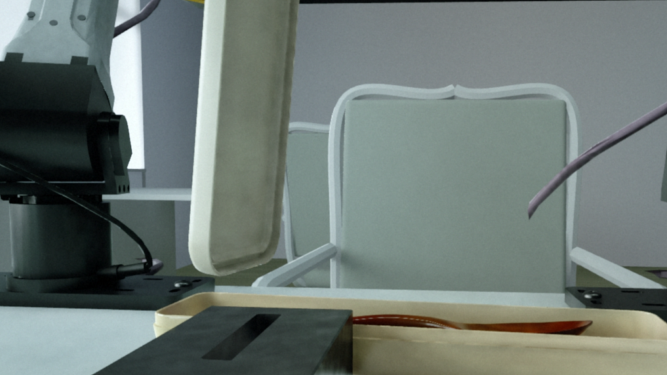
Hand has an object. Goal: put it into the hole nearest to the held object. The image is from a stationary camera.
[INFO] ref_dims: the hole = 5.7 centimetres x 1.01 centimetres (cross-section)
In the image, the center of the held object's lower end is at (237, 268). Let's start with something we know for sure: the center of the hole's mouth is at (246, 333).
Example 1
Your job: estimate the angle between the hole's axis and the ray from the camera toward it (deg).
74.3 degrees
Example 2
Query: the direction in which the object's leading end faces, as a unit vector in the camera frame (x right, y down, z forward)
[-0.10, 0.99, 0.08]
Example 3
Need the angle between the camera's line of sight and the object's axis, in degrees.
79.4 degrees
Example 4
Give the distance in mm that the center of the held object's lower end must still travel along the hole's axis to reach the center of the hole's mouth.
23.5 mm
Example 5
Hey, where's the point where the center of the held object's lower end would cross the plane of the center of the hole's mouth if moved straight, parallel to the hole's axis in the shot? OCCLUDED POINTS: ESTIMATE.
(238, 333)
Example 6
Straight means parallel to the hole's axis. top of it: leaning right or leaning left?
right
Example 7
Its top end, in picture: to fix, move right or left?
left
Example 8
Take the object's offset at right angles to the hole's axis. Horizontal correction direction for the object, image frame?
right
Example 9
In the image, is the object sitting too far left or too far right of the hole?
Left
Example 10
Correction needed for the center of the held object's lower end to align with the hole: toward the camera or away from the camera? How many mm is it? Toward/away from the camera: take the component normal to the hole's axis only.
toward, 0.9 mm
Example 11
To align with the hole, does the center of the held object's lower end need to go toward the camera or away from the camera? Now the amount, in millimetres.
toward, 0.9 mm
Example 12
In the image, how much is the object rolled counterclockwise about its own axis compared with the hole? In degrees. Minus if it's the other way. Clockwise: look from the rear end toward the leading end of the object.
-7.4
